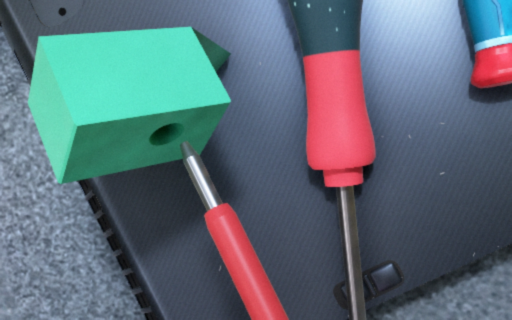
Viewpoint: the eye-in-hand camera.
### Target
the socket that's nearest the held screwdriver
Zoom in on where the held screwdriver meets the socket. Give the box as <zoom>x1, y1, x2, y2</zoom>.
<zoom>60, 50, 260, 250</zoom>
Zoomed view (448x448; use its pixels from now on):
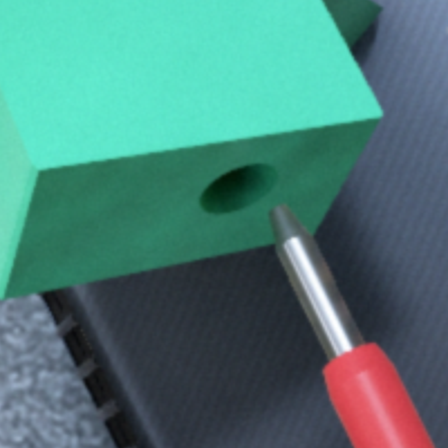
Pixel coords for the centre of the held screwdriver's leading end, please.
[277, 209]
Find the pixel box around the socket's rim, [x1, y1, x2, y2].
[199, 163, 278, 214]
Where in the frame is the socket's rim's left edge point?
[200, 207]
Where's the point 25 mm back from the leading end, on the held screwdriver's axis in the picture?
[389, 438]
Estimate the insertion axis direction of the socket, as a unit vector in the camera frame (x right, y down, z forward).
[-0.44, -0.82, 0.37]
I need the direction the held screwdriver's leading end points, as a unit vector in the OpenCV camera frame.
[-0.45, -0.85, 0.28]
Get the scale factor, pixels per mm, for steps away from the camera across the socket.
4.7
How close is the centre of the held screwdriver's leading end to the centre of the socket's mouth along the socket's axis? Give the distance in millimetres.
4.6 mm
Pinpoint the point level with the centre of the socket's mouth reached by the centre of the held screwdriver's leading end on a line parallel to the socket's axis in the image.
[258, 171]
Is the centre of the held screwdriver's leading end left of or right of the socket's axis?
right
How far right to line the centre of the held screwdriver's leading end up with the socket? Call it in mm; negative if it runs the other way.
-2.5
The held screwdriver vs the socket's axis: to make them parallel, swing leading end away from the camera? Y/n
yes
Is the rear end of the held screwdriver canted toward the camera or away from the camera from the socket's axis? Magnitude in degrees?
away, 5°
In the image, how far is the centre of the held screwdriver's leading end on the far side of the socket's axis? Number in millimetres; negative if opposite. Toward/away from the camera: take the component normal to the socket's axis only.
-1.7
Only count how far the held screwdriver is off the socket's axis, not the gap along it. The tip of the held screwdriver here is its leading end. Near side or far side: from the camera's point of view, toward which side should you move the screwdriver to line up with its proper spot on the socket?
Far side
